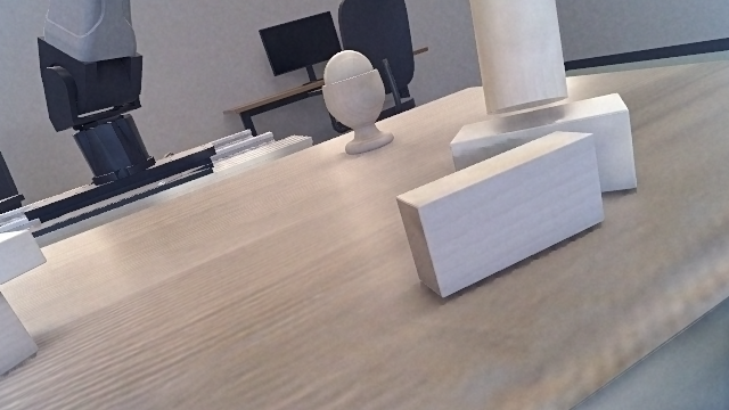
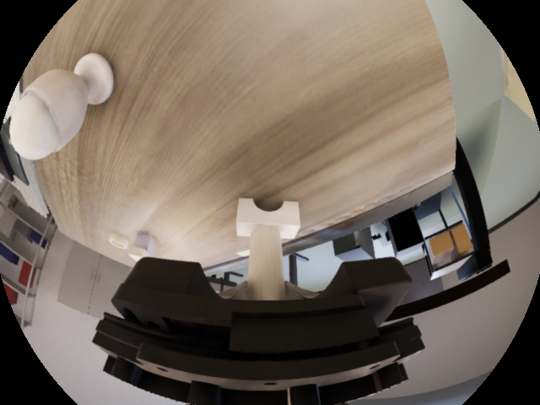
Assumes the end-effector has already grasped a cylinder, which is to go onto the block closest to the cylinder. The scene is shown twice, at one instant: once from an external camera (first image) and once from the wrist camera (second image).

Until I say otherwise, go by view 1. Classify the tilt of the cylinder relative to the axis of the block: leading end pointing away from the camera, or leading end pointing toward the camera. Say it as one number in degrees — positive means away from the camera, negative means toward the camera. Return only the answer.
-15

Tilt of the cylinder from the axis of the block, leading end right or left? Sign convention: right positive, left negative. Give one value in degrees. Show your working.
Leading end at (526,106)
30 mm back along its center line: (514,28)
If it were straight, that would be at (512,26)
The difference has a component of 2.1 px right
At about 2.88 px/mm, that's 2.1 / 2.88 = 0.7 mm
Its back end leans asin(0.7 / 30) = 1° that way, so its leading end points left
Answer: -1

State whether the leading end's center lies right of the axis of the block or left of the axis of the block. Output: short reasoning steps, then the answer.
Leading end at (526,106), block at (532,118)
Gap along the axis ≈ 5.2 mm
Pushed straight on, it lands at (528,119)
Its miss has a component of 4.3 px left
Scale that way ≈ 2.75 px/mm
Offset = 4.3 / 2.75 = 1.6 mm
Answer: Left

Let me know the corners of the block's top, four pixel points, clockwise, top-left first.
(462,125), (619,91), (629,108), (448,143)

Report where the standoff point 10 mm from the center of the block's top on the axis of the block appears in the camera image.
(528,93)

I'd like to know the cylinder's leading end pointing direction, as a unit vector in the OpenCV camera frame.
[0.18, 0.98, 0.07]

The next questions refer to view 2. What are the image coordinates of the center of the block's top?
(267,231)

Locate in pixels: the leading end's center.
(265,236)

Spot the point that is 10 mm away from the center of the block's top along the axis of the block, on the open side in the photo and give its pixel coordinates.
(267,240)

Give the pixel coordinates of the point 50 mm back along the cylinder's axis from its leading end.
(265,281)

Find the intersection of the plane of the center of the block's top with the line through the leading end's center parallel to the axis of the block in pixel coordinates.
(265,231)

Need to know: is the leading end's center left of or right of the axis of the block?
Left

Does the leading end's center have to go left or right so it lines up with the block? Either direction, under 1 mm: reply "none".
Right
